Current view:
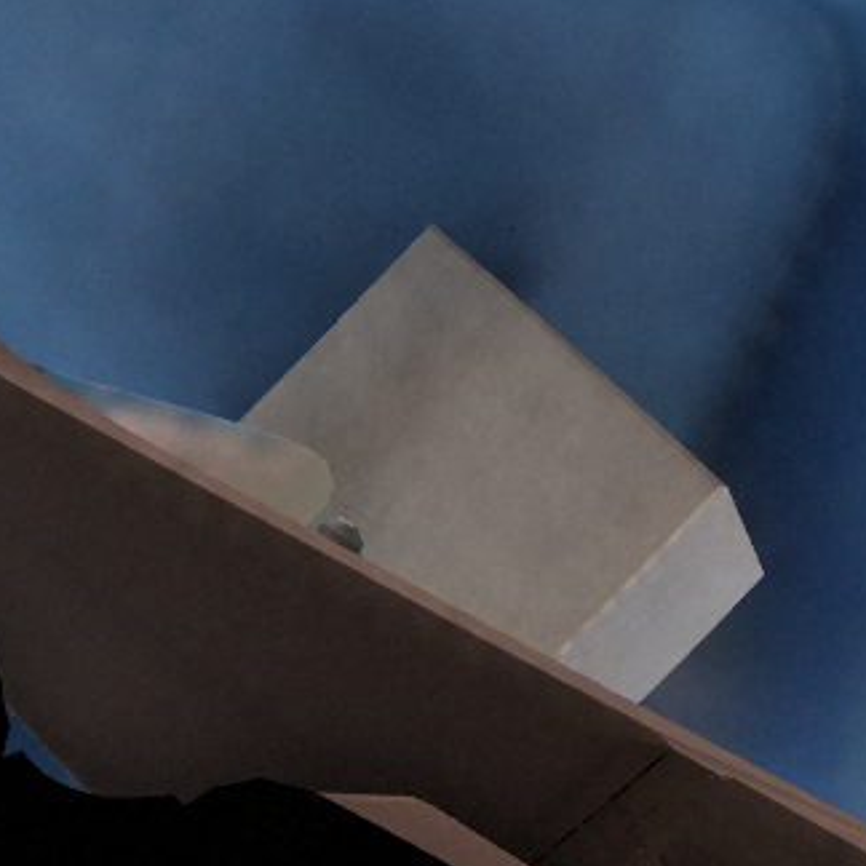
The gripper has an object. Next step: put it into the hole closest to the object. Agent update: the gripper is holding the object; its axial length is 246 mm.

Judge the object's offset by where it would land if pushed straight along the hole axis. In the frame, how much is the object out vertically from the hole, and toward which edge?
3.5 mm, toward the top edge
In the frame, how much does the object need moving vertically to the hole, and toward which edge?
3.5 mm, toward the bottom edge
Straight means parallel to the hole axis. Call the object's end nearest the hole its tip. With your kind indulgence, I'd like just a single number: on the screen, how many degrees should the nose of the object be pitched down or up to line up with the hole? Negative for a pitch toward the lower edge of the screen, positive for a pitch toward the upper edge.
-9°
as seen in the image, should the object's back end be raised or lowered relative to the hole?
it should be raised.
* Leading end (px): (300, 516)
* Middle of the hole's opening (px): (301, 579)
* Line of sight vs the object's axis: 23 degrees
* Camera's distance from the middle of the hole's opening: 16.9 cm
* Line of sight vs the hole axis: 26 degrees
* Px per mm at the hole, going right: 8.6
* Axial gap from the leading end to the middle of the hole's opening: 10.6 mm
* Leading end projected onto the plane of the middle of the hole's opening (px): (336, 541)
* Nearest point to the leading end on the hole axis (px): (263, 555)
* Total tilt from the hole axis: 9 degrees
